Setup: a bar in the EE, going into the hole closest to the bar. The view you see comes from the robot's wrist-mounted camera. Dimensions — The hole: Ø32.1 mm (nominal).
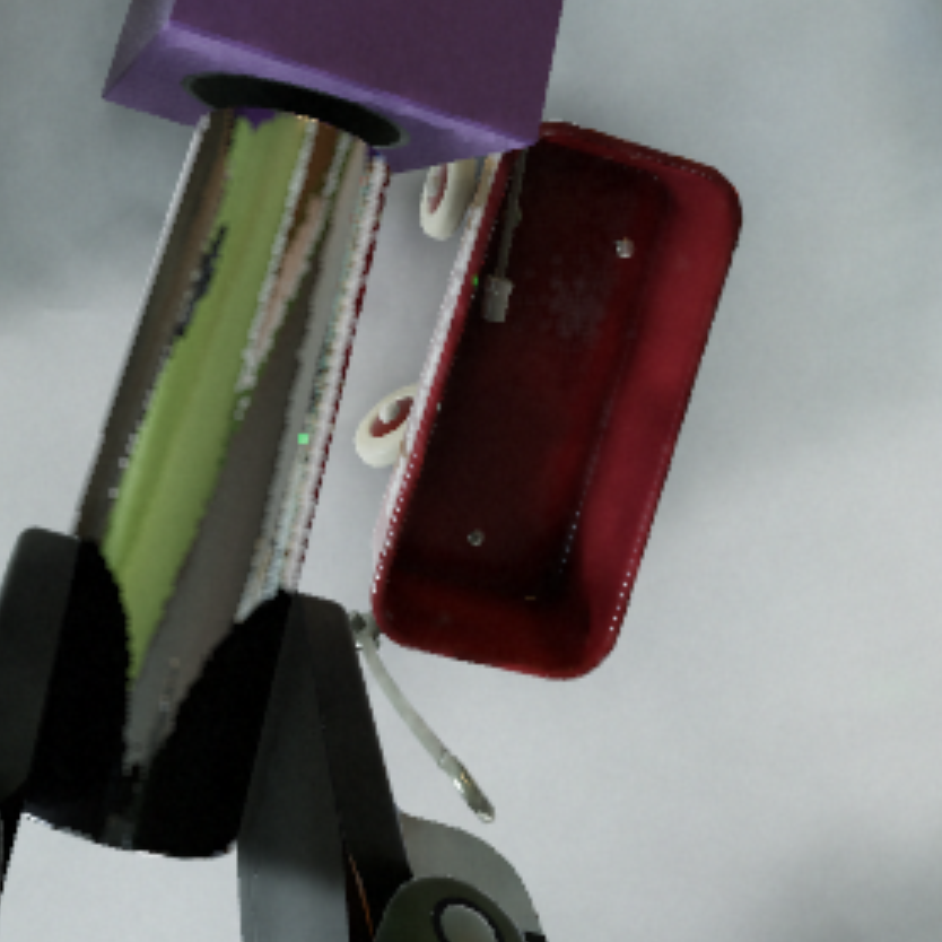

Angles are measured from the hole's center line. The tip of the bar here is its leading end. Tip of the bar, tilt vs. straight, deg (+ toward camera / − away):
-10°
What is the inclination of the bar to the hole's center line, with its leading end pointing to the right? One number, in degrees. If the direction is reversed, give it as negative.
1
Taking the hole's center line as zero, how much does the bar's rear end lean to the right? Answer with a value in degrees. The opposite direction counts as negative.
-1
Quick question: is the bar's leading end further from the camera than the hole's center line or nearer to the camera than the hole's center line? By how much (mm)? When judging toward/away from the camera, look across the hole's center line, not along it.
Unclear from this view: somewhere between 12.0 mm nearer and 2.0 mm nearer. I'd look again from closer, or from another side.
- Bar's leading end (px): x=294, y=151
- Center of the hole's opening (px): x=295, y=113
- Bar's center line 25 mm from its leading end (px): x=246, y=326
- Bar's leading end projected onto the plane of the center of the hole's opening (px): x=305, y=106
